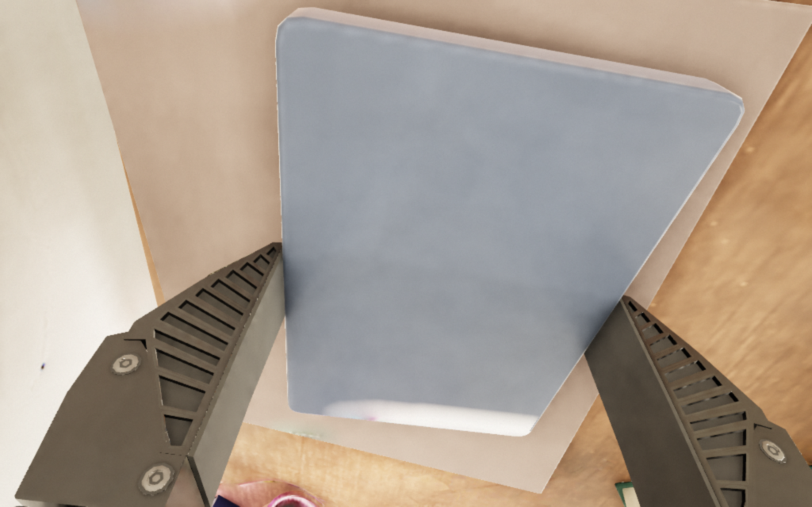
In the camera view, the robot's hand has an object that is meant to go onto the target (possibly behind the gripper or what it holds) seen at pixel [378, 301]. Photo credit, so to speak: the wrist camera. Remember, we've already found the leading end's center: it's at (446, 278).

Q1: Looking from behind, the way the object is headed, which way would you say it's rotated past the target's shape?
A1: Clockwise.
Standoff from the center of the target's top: 1.5 cm
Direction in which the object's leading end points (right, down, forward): [0.03, -0.63, 0.78]
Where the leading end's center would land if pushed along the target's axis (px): (449, 253)
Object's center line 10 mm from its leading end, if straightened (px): (443, 297)
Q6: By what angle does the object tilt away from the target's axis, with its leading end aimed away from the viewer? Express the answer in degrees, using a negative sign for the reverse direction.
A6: -3
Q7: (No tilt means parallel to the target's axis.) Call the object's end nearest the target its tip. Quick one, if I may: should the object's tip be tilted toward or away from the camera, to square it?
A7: Away
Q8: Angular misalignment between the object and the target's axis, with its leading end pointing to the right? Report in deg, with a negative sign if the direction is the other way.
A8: -9
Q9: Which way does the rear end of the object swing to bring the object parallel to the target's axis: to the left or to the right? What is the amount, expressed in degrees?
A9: 9 degrees left
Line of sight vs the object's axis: 42 degrees
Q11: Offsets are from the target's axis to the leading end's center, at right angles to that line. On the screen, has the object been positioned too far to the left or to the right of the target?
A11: It has been positioned too far to the right.
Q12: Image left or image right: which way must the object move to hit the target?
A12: Image left
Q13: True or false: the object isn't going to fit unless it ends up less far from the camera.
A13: False
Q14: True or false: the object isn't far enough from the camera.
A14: True
